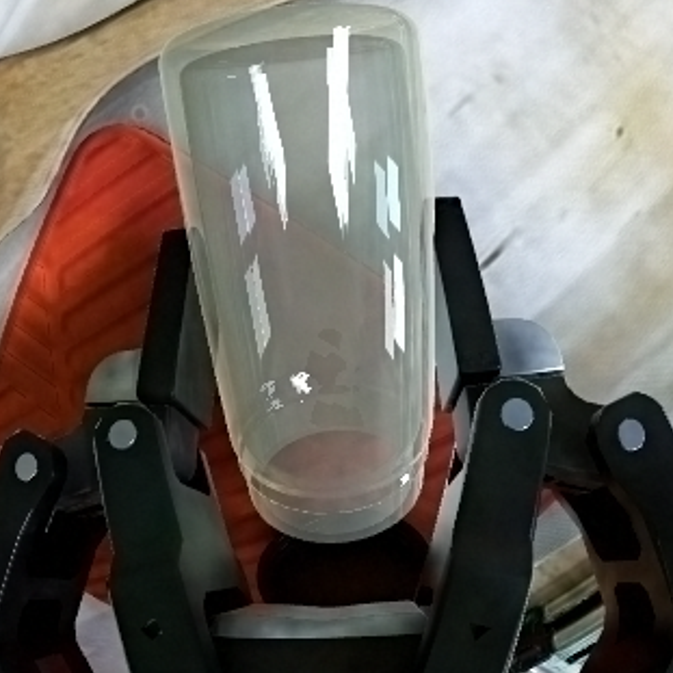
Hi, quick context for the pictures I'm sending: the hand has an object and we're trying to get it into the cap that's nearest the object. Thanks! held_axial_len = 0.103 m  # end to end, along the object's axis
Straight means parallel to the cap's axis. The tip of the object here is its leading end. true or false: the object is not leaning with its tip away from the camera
false

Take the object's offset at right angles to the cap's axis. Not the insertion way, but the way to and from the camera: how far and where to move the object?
3.4 mm closer to the camera

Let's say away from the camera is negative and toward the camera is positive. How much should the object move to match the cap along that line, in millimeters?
+3.4 mm

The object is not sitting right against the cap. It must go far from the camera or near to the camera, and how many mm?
Near to the camera, by 3.4 mm.
